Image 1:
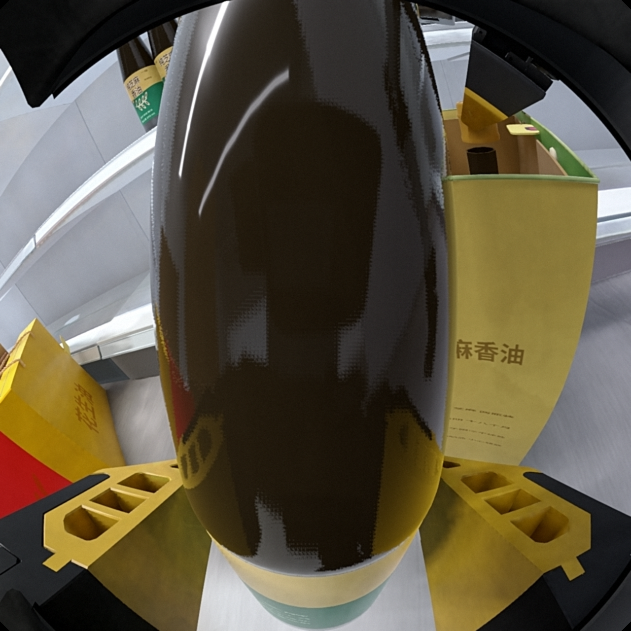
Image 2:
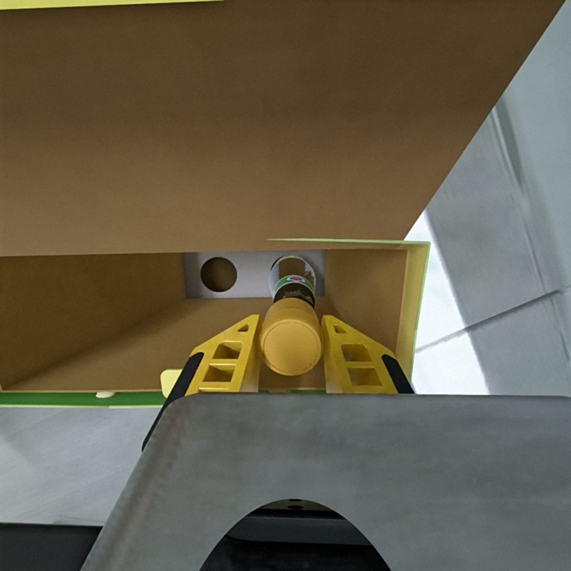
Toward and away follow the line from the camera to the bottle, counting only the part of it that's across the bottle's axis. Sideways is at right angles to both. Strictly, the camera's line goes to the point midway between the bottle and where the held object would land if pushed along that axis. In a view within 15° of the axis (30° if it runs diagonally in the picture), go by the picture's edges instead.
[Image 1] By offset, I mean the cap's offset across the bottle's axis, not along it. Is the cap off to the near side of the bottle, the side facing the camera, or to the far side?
near

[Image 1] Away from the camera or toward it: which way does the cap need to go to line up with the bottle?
away

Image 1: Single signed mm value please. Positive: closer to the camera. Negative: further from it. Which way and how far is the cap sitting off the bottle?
3.0

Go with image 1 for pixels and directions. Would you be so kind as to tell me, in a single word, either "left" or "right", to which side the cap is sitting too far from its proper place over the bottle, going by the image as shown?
right

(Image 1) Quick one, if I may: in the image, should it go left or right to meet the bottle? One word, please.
left
